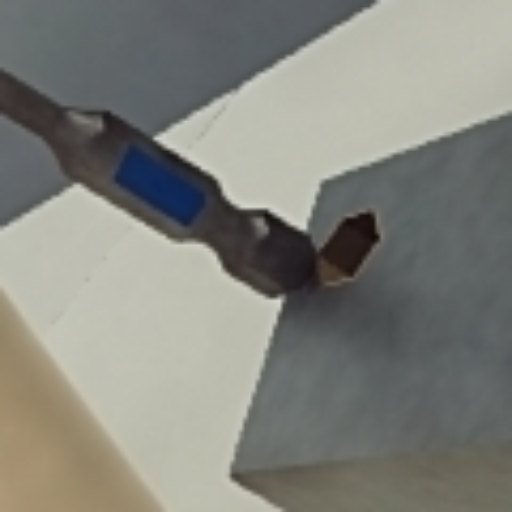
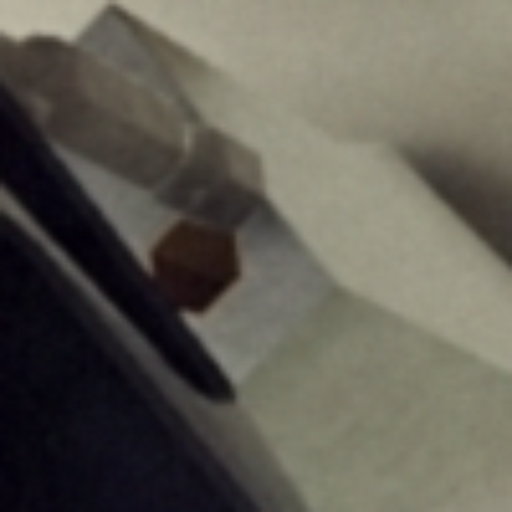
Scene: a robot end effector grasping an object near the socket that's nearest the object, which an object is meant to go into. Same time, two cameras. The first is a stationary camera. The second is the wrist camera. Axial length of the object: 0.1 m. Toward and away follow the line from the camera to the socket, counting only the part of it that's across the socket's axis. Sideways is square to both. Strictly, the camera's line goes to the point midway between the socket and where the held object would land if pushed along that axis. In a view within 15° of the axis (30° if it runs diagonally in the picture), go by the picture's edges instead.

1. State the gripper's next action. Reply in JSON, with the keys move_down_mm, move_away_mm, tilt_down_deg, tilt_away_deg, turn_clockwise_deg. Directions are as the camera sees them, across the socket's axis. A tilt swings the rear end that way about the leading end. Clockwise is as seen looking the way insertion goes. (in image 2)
{"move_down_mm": 5.8, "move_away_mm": 0.5, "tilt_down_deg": 0, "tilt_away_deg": 0, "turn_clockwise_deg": 0}
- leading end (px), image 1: [296, 272]
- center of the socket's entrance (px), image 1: [347, 248]
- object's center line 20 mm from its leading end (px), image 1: [128, 169]
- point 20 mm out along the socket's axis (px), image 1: [175, 139]
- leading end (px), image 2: [232, 191]
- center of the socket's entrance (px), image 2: [194, 262]
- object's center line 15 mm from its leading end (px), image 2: [121, 130]
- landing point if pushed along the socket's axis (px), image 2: [235, 193]
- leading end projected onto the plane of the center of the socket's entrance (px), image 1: [300, 274]
